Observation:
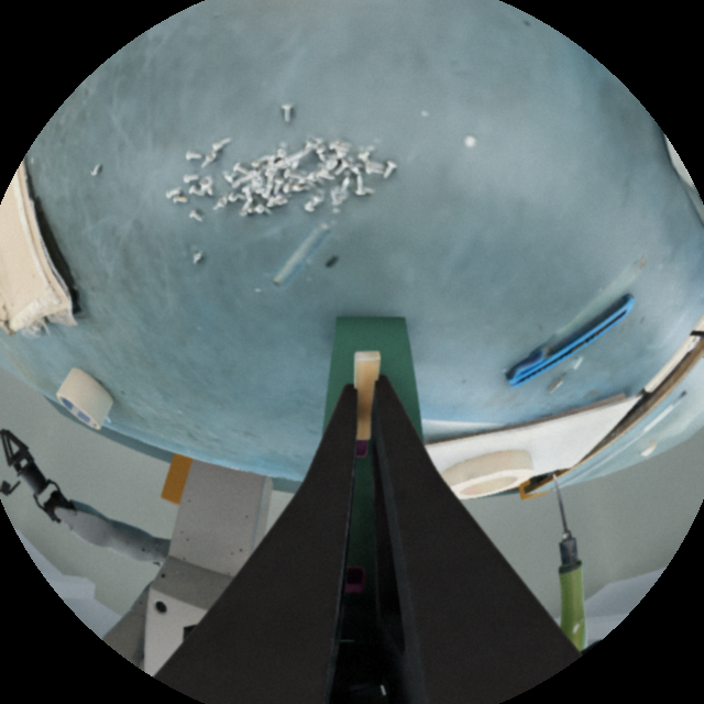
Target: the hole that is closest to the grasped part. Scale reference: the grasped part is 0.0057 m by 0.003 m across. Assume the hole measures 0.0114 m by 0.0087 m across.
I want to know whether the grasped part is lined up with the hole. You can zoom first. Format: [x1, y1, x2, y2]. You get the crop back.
[310, 370, 430, 490]
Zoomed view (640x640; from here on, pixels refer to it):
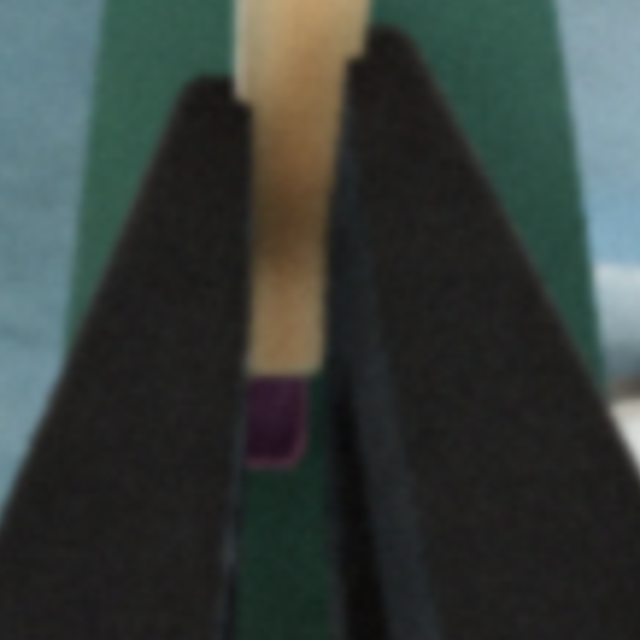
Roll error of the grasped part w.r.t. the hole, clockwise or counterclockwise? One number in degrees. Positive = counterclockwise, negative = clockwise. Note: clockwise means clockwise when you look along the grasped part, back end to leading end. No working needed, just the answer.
5.2
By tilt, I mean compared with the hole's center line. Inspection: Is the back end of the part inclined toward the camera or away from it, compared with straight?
The back end is inclined 2.0° toward the camera.
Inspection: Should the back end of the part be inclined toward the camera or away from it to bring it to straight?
The back end should be inclined 2.0° away from the camera.
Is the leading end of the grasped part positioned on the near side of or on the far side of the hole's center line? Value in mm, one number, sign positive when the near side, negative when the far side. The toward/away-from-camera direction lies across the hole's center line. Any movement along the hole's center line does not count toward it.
0.5
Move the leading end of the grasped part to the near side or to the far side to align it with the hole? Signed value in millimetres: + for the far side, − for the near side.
0.5
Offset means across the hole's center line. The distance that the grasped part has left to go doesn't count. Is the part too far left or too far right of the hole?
right
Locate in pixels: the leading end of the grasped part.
(277, 358)
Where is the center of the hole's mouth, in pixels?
(219, 404)
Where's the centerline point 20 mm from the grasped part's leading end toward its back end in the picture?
(288, 211)
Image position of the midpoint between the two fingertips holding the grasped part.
(292, 122)
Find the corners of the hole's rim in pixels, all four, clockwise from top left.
(144, 349), (298, 352), (297, 460), (136, 456)
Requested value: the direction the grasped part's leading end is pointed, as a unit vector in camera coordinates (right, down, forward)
[0.00, 0.67, 0.74]
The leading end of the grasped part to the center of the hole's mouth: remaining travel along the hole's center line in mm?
8.6 mm
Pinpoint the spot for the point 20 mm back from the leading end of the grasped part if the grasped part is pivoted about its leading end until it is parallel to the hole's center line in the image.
(279, 201)
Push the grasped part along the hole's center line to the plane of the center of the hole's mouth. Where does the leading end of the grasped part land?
(277, 409)
